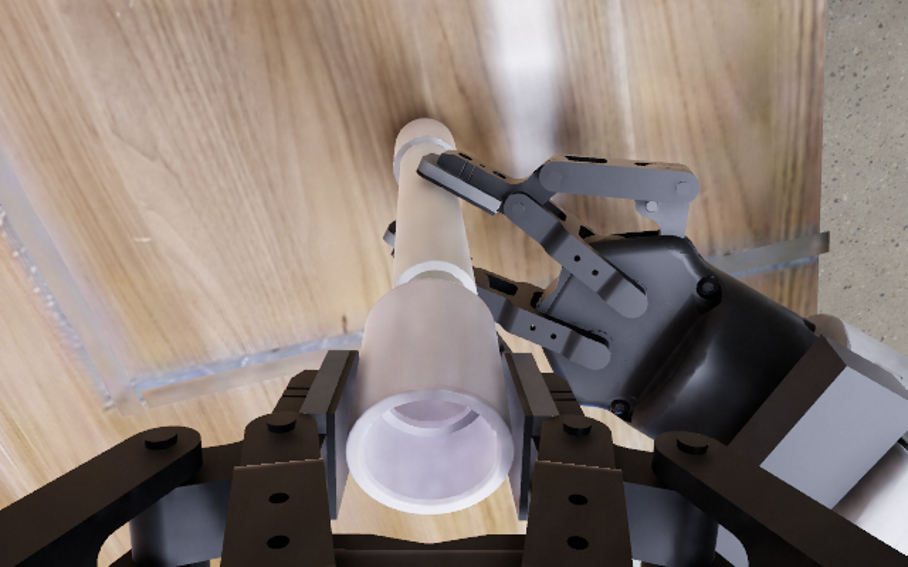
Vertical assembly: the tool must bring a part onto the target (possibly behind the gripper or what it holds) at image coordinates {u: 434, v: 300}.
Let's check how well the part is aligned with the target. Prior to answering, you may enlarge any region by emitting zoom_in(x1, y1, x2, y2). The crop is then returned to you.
zoom_in(190, 160, 540, 510)
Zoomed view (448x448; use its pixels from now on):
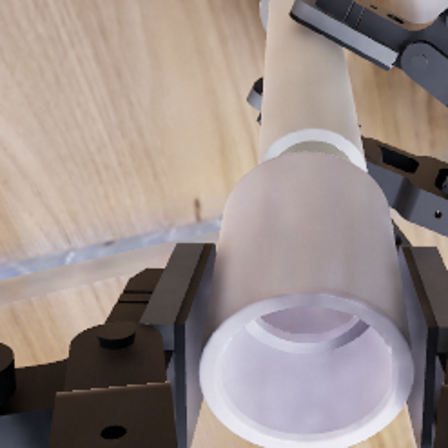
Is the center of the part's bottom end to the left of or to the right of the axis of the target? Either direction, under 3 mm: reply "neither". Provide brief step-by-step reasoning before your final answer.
Leading end at (307, 224), target at (312, 180)
Gap along the axis ≈ 33.8 mm
Pushed straight on, it lands at (304, 151)
Its miss has a component of 6.7 px to the left
Scale that way ≈ 4.17 px/mm
Offset = 6.7 / 4.17 = 1.6 mm
So: neither
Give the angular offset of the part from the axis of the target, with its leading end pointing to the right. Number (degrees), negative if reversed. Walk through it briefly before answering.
Leading end at (307, 224)
30 mm back along its center line: (307, 321)
If it were straight, that would be at (310, 313)
The difference has a component of 3.9 px to the left
At about 5.87 px/mm, that's 3.9 / 5.87 = 0.7 mm
Its tail end leans asin(0.7 / 30) = 1° that way, so its leading end points to the right
So: 1
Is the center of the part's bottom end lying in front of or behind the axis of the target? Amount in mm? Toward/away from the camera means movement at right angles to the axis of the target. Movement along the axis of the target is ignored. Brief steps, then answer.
Leading end at (307, 224), target at (312, 180)
Gap along the axis ≈ 33.8 mm
Pushed straight on, it lands at (304, 151)
Its miss has a component of 28.8 px toward the viewer
Scale that way ≈ 3.73 px/mm
Offset = 28.8 / 3.73 = 7.7 mm
So: In front, 7.7 mm
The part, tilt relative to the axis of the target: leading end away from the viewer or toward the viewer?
Toward
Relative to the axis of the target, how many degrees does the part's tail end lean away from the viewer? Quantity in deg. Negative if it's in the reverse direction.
3
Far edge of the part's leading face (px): (310, 290)
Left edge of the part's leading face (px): (223, 227)
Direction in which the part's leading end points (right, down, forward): [-0.03, -0.48, 0.87]
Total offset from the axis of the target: 7.9 mm
